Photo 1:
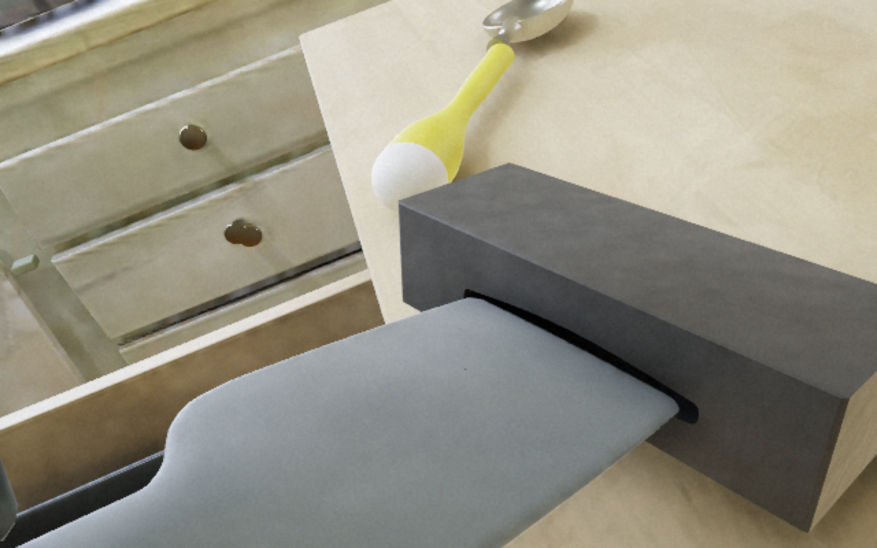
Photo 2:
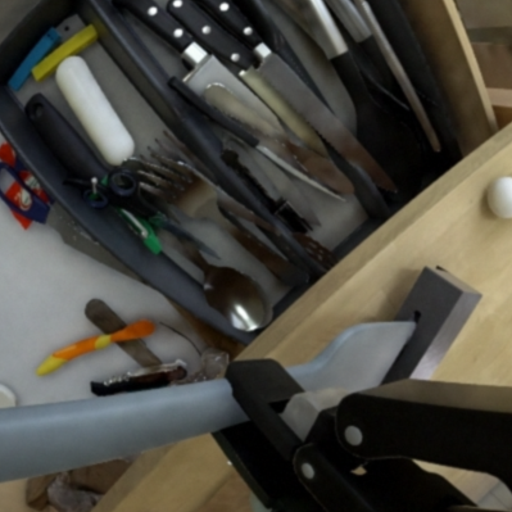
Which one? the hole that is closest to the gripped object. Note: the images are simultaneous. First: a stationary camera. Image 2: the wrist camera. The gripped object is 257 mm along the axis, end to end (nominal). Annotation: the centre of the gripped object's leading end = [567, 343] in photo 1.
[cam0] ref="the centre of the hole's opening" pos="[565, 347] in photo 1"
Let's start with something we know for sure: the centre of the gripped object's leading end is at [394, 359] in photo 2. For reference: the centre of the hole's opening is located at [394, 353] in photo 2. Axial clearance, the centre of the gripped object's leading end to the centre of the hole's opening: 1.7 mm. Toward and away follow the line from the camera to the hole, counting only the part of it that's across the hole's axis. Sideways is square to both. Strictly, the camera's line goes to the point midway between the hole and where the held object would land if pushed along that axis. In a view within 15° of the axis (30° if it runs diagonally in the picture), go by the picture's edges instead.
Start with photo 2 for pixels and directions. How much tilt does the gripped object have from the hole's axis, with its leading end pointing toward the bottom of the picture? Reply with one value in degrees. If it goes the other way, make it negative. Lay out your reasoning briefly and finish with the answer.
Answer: Leading end at [394, 359]
50 mm back along its center line: [346, 373]
If it were straight, that would be at [342, 370]
The difference has a component of 3.9 px toward the bottom of the picture
At about 2.09 px/mm, that's 3.9 / 2.09 = 1.9 mm
Its back end leans asin(1.9 / 50) = 2° that way, so its leading end points toward the top of the picture
So: -2
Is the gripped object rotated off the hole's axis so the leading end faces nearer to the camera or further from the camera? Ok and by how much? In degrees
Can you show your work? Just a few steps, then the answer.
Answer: Leading end at [394, 359]
50 mm back along its center line: [346, 373]
If it were straight, that would be at [342, 370]
The difference has a component of 3.1 px nearer to the camera
At about 1.62 px/mm, that's 3.1 / 1.62 = 1.9 mm
Its back end leans asin(1.9 / 50) = 2° that way, so its leading end points further from the camera
So: 2° further
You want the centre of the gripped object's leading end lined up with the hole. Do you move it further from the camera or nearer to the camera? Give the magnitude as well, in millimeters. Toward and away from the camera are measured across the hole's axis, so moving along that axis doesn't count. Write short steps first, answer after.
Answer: Photo 2: leading end at [394, 359], hole at [394, 353]
Photo 1: leading end at [567, 343], hole at [565, 347]
Let g be the gap along the axis, d the offset away from photo 2's camera, and s the offset downward in photo 2
s ≈ 3.1 mm
In photo 2 it looks 0.3 mm out along the axis: 0.51 g + 0.86 d - 0.01 s = 0.3
In photo 1 it looks -0.8 mm out along the axis: 0.75 g - 0.67 s = -0.8
Solving: g = 1.7 mm, d = -0.6 mm
So: 0.6 mm further
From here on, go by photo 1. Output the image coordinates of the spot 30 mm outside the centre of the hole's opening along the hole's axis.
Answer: [459, 410]
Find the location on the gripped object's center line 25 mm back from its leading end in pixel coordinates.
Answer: [479, 389]
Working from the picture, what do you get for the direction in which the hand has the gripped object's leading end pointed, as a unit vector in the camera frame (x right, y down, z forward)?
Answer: [0.75, -0.28, 0.61]
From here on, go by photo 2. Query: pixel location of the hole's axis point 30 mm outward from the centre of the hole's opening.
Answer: [365, 359]
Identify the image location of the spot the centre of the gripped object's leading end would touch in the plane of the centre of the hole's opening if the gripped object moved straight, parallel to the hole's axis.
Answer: [395, 358]
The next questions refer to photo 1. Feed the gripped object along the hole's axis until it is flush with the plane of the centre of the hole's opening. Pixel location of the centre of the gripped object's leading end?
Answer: [573, 339]
